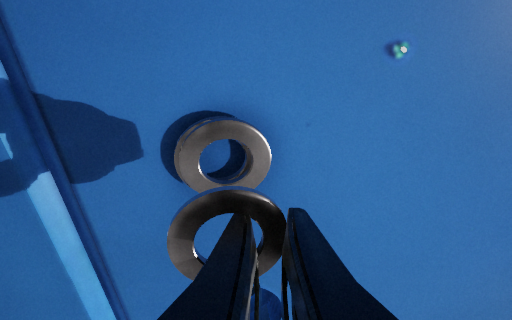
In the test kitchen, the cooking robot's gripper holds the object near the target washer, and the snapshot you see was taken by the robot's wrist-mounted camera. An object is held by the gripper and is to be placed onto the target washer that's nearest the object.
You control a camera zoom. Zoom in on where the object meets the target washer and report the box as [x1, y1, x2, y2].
[40, 30, 310, 300]
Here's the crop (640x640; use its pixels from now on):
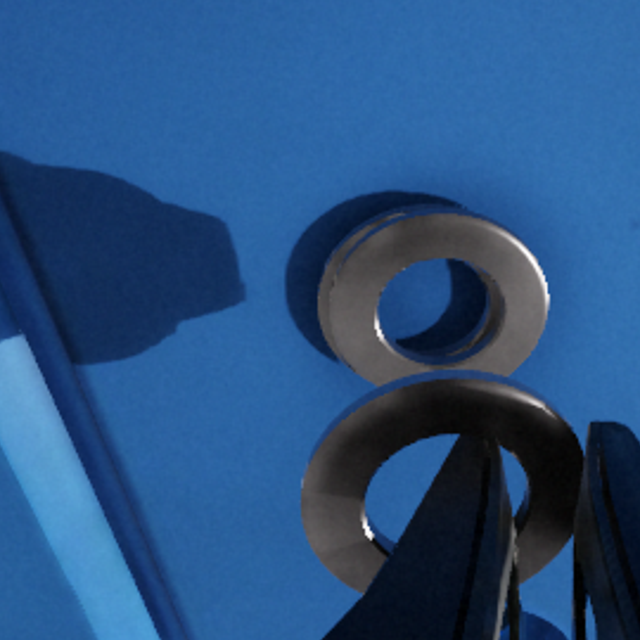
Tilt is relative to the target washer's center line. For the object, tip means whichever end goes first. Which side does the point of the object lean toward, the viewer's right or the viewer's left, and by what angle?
The viewer's left, 2°
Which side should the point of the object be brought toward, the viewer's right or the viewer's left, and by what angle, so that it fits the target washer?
The viewer's right, 2°
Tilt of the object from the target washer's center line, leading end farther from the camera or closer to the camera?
farther
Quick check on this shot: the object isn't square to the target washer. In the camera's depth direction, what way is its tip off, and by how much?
Away from the camera, 4°
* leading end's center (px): (445, 488)
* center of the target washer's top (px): (440, 315)
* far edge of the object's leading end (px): (459, 592)
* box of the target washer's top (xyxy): [329, 216, 548, 402]
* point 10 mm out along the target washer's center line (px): (446, 356)
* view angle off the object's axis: 39°
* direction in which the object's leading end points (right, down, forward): [-0.16, -0.46, 0.87]
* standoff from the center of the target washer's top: 33.9 mm
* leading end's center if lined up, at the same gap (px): (464, 484)
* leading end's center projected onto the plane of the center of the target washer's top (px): (426, 317)
